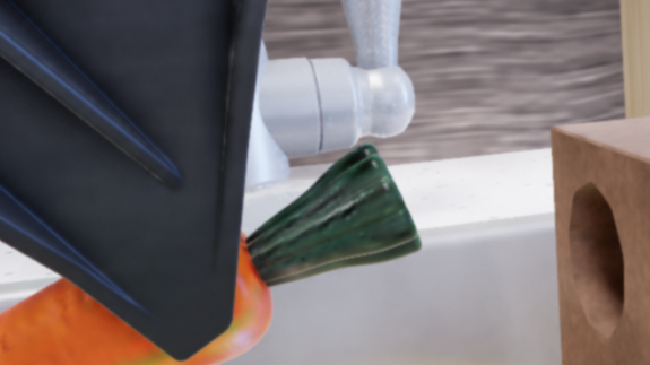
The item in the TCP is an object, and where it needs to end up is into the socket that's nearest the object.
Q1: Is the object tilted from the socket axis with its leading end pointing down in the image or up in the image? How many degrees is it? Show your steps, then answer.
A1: Leading end at (400, 193)
50 mm back along its center line: (162, 304)
If it were straight, that would be at (132, 222)
The difference has a component of 84.3 px down in the image
At about 5.35 px/mm, that's 84.3 / 5.35 = 15.8 mm
Its tail end leans asin(15.8 / 50) = 18° that way, so its leading end points up in the image
Answer: Up, 18 degrees
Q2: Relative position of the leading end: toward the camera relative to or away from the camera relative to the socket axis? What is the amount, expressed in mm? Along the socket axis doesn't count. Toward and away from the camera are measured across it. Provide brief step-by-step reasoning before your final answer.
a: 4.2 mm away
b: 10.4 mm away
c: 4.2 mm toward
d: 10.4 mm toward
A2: Leading end at (400, 193), socket at (594, 259)
Gap along the axis ≈ 33.8 mm
Pushed straight in, it lands at (566, 174)
Its miss has a component of 17.7 px away from the camera
Scale that way ≈ 1.7 px/mm
Offset = 17.7 / 1.7 = 10.4 mm
Answer: b
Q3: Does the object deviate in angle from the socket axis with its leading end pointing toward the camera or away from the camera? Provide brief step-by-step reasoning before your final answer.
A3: If it were straight, the object would be seen about 80° from end-on
It's seen about 90° from end-on
Its tail end leans 90 - 80 = 10° away from the camera, so its leading end points toward the camera
Answer: Toward
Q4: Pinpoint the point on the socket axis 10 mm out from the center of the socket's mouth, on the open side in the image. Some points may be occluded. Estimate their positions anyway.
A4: (544, 265)
